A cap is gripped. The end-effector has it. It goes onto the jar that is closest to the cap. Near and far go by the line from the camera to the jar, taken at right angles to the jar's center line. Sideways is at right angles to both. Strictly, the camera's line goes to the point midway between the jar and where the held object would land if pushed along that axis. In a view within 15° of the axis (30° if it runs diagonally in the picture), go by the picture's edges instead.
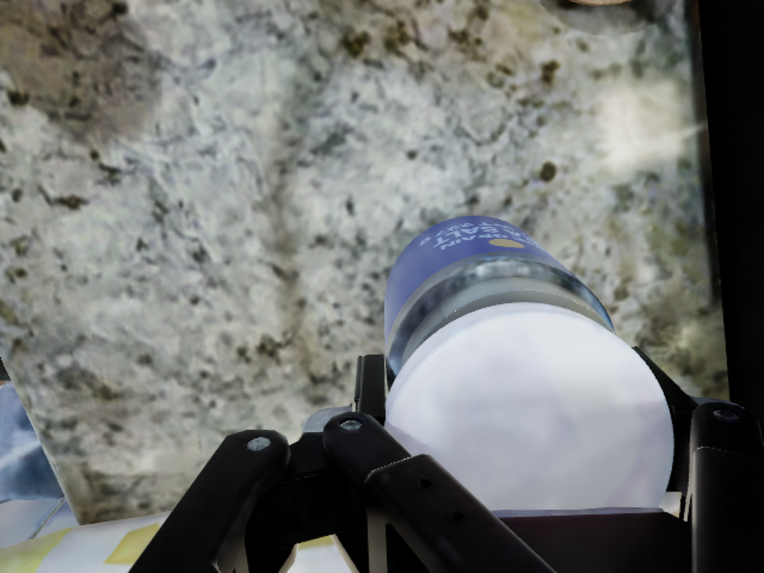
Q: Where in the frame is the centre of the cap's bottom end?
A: [516, 437]

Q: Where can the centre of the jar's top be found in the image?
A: [515, 399]

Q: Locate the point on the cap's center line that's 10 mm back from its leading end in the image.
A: [527, 454]

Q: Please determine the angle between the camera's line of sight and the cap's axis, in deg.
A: 26 degrees

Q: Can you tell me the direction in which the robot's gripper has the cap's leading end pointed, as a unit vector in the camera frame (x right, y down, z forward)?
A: [0.00, -0.14, 0.99]

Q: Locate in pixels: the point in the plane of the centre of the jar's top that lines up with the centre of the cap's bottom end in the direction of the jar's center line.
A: [509, 420]

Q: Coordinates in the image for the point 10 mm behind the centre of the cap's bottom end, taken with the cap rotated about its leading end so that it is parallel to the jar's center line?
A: [527, 460]

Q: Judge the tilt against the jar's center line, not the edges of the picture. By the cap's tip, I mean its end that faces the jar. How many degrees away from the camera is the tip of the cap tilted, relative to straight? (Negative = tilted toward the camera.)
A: 8°

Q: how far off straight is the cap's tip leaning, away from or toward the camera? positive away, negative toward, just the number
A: +8°

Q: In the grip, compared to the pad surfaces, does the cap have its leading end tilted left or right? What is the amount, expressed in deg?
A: 0 degrees

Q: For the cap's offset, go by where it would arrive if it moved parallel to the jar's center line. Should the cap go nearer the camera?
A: Yes

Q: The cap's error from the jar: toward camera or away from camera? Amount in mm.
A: Away from camera, 4.7 mm.
